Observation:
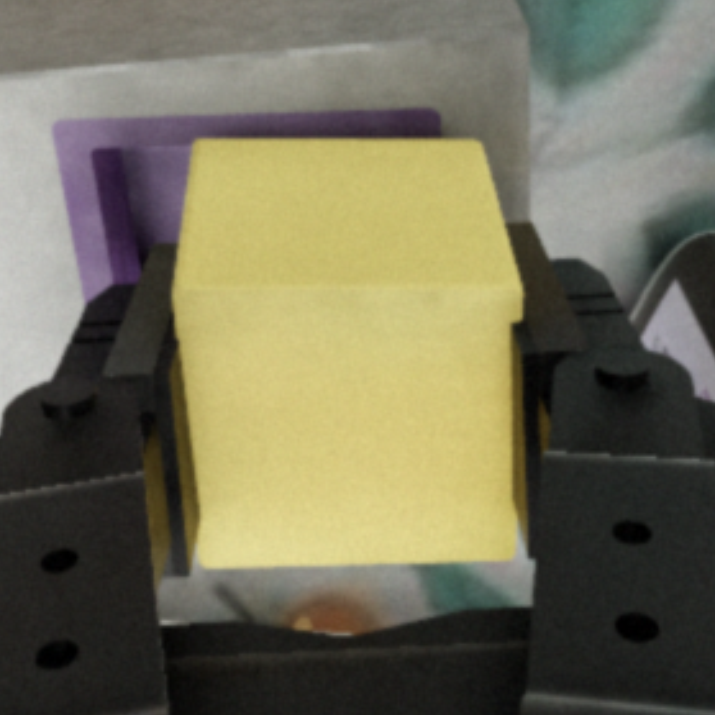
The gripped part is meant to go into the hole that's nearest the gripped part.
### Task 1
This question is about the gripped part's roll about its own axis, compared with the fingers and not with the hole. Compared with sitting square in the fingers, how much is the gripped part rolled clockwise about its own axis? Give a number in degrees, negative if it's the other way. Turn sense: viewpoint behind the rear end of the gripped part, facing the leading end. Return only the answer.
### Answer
1
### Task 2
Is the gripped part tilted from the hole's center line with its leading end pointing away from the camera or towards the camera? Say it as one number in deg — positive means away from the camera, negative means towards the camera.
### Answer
4
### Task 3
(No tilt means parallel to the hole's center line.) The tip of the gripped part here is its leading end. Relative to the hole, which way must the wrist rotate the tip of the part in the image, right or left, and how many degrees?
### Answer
Left, 2 degrees
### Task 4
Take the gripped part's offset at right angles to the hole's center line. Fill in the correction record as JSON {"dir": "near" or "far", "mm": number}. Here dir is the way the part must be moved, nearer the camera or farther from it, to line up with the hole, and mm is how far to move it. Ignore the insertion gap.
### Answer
{"dir": "far", "mm": 3}
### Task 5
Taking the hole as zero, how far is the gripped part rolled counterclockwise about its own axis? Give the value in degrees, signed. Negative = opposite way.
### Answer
-1
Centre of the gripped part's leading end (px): [344, 263]
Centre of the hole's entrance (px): [264, 273]
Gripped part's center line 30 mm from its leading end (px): [350, 411]
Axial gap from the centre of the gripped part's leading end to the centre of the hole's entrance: 3 mm
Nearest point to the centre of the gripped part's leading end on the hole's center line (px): [264, 288]
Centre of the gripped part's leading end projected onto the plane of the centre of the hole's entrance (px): [343, 248]
